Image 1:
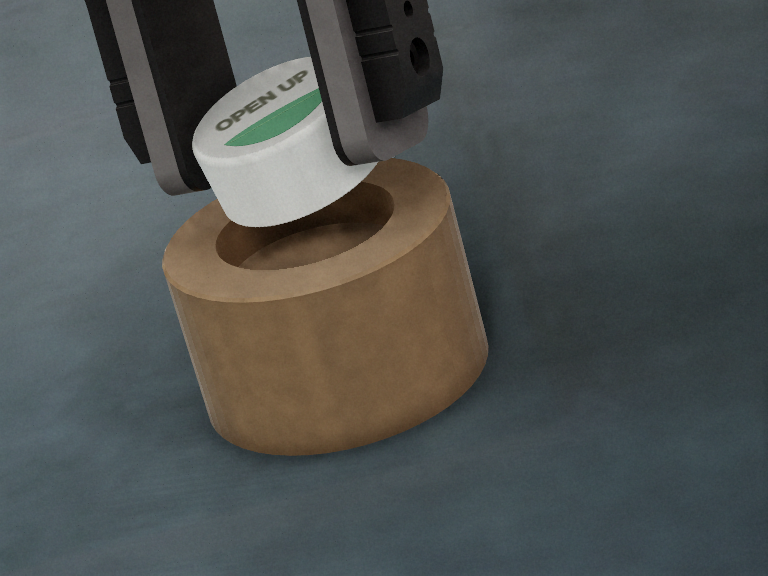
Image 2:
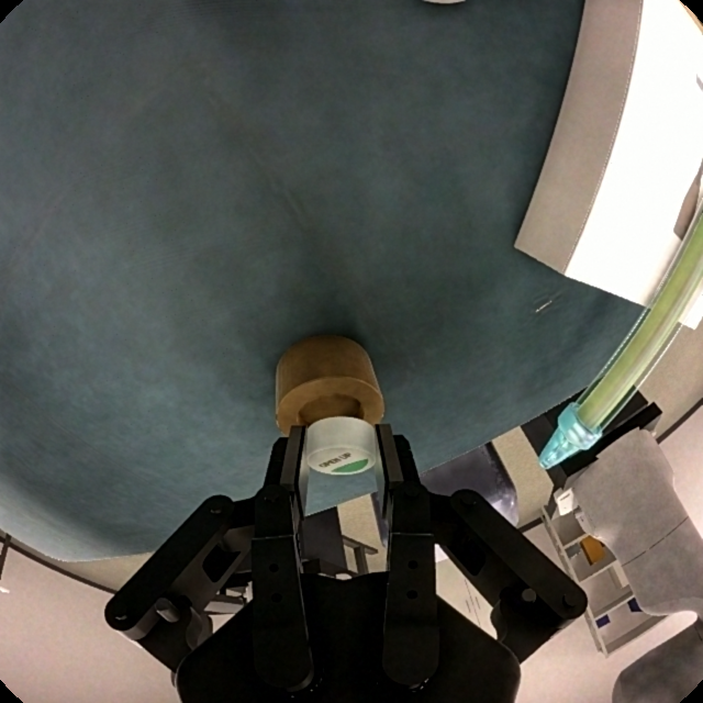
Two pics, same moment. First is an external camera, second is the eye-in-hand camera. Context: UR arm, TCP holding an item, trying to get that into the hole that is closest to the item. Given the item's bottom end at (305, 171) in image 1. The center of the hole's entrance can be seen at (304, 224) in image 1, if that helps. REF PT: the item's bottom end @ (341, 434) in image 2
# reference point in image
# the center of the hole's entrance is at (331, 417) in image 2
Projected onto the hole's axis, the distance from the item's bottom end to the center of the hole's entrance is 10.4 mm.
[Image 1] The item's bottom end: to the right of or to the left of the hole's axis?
Right
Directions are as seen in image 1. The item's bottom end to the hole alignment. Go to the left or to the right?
Left
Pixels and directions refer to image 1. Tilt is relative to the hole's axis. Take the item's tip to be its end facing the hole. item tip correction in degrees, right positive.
-11
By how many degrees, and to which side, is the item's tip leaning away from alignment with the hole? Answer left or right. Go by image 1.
11 degrees, right
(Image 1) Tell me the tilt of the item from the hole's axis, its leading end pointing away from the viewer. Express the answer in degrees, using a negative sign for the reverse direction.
3
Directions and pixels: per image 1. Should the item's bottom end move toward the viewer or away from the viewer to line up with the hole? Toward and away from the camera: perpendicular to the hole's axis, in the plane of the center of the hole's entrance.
Away
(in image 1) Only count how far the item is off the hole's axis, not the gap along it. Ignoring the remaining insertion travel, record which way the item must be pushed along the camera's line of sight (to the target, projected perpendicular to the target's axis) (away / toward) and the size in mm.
Away, 1.9 mm
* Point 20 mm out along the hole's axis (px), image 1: (275, 121)
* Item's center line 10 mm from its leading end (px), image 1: (280, 124)
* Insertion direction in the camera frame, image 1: [0.23, 0.86, 0.44]
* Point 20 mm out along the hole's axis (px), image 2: (336, 452)
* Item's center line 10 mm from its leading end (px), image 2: (341, 454)
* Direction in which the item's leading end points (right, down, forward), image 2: [-0.02, -0.73, 0.68]
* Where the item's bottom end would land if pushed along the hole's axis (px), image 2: (337, 417)
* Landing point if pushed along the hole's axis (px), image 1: (320, 224)
